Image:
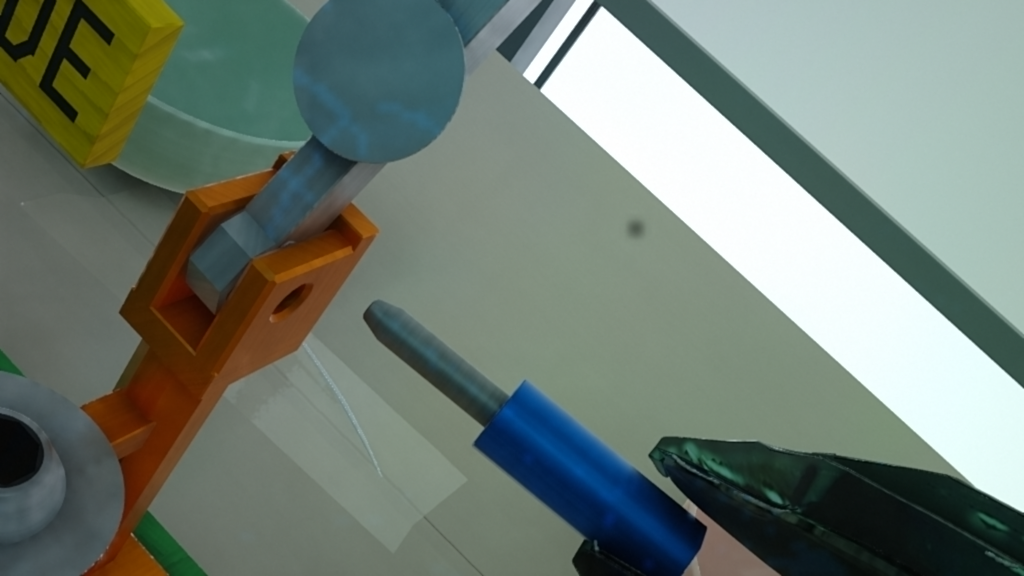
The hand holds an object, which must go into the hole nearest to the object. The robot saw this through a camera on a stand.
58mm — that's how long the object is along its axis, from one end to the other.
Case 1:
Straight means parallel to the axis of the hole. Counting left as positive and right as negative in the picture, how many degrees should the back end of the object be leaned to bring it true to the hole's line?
7°
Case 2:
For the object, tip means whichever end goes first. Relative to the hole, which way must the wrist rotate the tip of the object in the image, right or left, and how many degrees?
Right, 7 degrees
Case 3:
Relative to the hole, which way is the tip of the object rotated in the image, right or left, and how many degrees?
Left, 7 degrees
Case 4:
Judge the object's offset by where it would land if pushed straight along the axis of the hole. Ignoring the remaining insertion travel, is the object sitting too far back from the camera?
Yes.
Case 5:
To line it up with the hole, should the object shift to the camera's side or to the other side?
the camera's side
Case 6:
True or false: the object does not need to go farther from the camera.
True
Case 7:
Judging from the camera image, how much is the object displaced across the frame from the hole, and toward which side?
7.5 mm toward the right
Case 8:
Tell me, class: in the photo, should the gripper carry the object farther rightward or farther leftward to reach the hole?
It should carry it farther leftward.
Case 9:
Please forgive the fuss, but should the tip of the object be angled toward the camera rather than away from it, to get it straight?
No
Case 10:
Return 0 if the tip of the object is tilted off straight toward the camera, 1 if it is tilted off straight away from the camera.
0
